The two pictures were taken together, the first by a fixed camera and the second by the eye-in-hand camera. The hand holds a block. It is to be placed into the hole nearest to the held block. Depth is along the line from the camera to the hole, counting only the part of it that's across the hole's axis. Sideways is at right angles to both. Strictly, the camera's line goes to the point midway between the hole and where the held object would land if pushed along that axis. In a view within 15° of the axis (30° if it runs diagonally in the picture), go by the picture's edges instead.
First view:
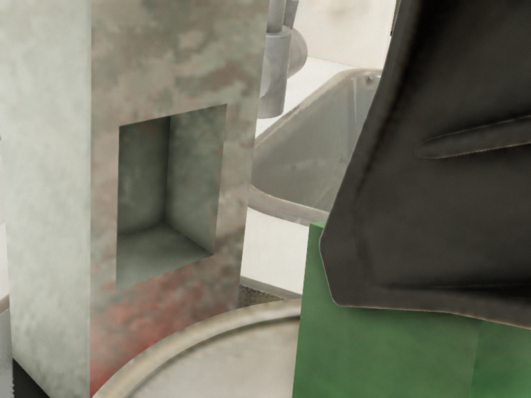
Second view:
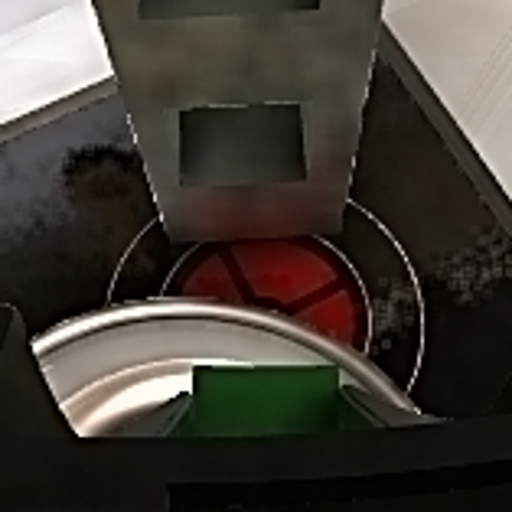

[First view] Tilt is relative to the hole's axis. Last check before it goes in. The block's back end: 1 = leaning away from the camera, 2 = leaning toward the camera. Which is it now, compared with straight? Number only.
2
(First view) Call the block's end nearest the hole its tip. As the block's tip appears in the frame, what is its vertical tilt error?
Tip tilted down
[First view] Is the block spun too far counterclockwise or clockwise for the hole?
Clockwise
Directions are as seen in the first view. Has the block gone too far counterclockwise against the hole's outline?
No
